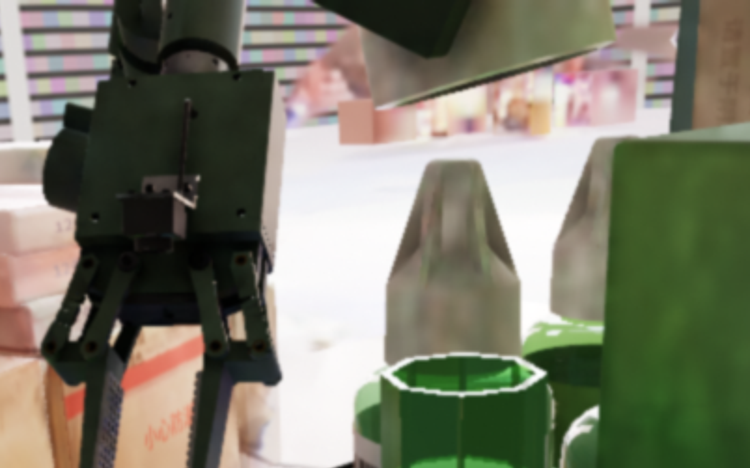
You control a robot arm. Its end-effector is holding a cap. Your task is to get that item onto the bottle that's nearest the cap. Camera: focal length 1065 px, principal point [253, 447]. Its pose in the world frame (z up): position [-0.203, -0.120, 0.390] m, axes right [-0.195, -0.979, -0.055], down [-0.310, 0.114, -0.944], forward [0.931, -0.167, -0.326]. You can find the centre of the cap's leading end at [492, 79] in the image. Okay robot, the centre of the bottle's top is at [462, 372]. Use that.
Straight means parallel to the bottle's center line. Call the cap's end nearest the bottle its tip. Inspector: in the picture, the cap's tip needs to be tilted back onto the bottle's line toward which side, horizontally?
Left
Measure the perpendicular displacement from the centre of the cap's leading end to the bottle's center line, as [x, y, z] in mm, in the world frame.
[8.8, -0.3, 0.0]
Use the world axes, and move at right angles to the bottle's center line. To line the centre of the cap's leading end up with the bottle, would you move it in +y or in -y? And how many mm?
-y, 0.3 mm
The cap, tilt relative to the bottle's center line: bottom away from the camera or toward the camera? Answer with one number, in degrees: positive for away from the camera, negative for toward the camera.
-3
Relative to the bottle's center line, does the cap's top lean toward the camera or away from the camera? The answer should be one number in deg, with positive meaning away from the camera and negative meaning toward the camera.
3
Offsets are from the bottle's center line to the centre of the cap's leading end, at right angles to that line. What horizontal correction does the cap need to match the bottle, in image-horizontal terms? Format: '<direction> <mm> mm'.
left 3.1 mm
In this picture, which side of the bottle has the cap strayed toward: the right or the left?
It has strayed toward the right.
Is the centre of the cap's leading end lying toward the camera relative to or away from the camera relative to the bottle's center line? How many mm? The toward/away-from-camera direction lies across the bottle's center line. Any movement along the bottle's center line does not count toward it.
Toward, 8.3 mm
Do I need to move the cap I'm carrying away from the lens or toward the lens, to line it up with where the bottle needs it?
I need to move it away from the lens.
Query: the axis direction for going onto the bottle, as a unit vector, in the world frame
[0.00, 0.00, -1.00]
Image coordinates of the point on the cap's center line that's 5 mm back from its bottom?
[483, 33]
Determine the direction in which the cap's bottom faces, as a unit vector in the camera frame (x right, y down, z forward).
[0.26, 0.94, 0.23]
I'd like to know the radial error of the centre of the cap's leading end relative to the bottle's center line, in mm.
8.8 mm
